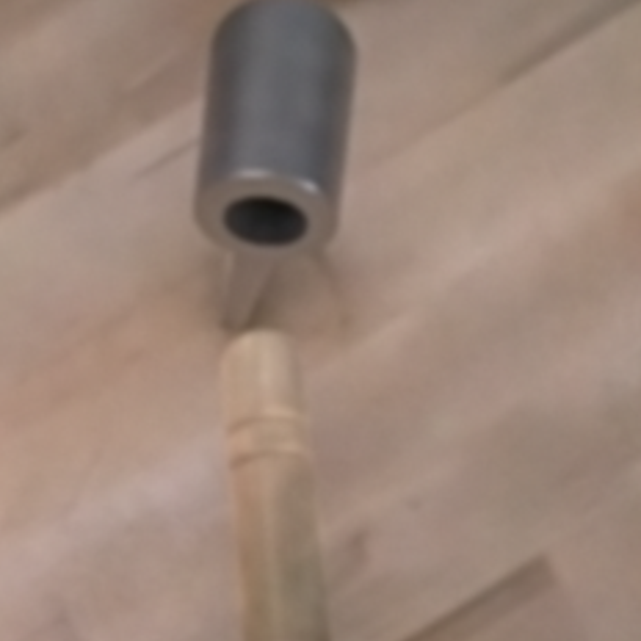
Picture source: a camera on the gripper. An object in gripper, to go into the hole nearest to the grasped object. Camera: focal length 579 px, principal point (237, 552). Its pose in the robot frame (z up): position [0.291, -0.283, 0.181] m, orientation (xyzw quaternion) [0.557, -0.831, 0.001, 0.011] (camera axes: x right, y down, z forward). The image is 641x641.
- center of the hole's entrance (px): (265, 223)
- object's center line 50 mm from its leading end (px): (280, 582)
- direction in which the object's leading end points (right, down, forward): [-0.07, -0.98, 0.20]
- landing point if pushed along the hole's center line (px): (273, 229)
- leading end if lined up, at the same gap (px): (252, 340)
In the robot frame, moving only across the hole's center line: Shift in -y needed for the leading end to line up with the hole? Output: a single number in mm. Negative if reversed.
-1.6
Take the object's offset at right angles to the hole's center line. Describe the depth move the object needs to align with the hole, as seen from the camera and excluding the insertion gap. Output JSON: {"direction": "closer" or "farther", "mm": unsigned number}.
{"direction": "closer", "mm": 2.0}
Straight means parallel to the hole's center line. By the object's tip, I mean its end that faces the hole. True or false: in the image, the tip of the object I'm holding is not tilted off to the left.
False
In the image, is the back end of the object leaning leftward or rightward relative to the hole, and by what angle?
Rightward, 10°
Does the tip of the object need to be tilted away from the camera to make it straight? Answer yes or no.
no
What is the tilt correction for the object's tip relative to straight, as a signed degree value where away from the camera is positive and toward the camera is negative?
-12°
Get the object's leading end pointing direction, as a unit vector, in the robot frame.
[0.93, -0.31, -0.22]
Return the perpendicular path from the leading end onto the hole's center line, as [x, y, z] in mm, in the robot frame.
[0.9, 1.6, 2.0]
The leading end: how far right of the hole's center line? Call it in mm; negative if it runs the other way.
1.8
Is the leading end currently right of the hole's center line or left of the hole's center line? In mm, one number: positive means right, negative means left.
1.8
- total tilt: 16 degrees
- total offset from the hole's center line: 2.7 mm
